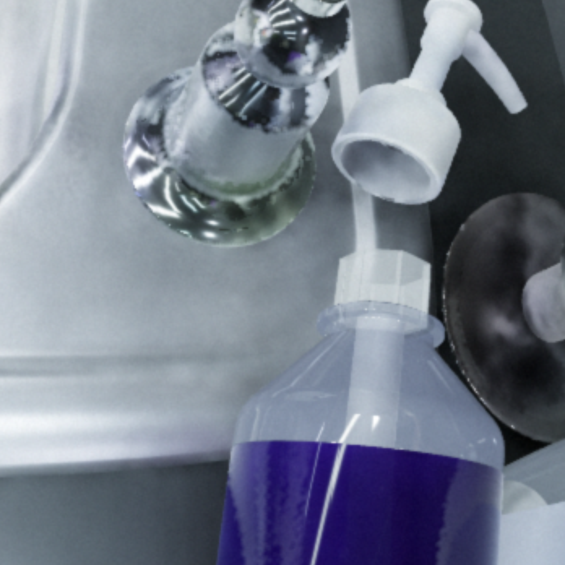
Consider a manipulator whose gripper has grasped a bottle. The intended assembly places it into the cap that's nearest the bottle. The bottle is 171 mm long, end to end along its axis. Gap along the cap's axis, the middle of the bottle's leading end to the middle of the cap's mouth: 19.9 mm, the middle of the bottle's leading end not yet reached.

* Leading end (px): (386, 269)
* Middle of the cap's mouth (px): (384, 171)
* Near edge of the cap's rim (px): (394, 146)
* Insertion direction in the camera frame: [0.35, -0.84, 0.41]
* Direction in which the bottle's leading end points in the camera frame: [0.09, -0.90, 0.43]
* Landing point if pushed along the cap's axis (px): (419, 187)
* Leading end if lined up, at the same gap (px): (348, 252)

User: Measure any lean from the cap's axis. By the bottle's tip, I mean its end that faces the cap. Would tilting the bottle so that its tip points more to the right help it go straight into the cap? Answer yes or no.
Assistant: yes

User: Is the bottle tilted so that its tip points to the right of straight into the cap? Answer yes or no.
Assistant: no

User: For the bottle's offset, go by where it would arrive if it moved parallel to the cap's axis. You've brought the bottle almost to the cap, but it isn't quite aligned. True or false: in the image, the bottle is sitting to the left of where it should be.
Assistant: False
